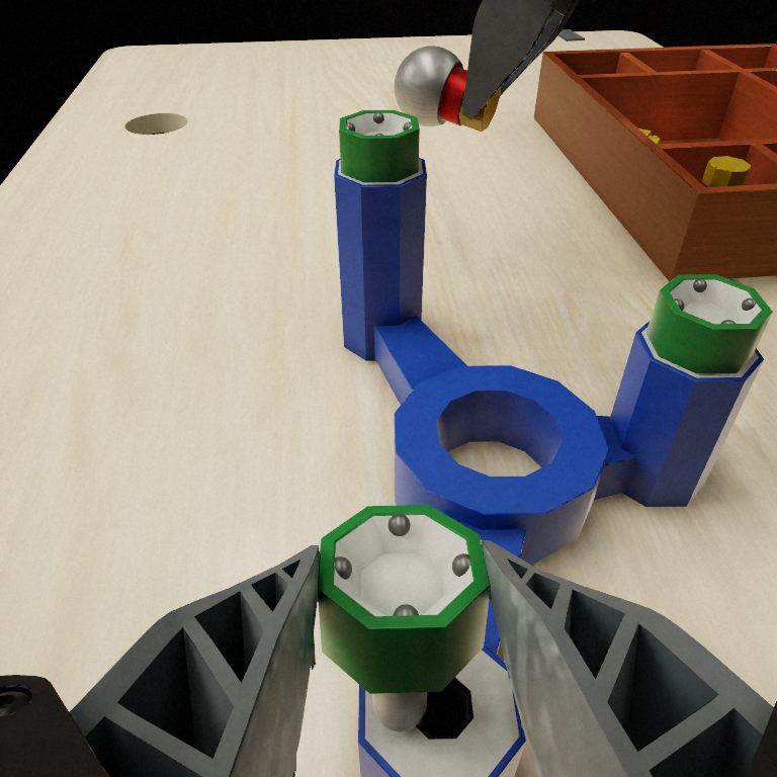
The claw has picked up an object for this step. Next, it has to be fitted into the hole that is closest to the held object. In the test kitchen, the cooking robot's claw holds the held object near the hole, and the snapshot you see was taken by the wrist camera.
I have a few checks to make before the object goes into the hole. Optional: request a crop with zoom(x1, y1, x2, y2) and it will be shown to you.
zoom(290, 547, 520, 777)
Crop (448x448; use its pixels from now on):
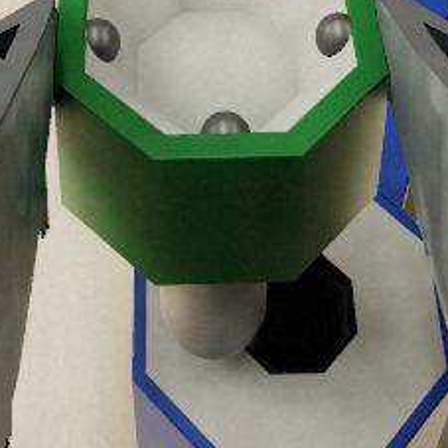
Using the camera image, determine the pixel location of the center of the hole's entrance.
(291, 307)
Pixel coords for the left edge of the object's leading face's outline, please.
(165, 314)
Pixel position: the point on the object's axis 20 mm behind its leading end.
(215, 200)
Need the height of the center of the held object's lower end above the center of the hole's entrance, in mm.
3
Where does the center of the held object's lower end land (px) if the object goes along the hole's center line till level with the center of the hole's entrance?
(212, 331)
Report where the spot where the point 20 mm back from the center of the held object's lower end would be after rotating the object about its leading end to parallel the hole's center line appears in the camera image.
(214, 233)
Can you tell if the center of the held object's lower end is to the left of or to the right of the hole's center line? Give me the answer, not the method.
Left
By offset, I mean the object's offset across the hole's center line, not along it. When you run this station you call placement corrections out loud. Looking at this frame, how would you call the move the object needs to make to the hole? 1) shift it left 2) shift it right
2
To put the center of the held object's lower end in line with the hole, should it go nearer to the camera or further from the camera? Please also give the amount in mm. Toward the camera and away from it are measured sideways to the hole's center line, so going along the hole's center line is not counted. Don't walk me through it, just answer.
4 mm further
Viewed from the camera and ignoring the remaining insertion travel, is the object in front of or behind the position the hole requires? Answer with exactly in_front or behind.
in_front
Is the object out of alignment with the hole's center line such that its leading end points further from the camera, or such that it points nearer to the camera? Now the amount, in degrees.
10.2° nearer
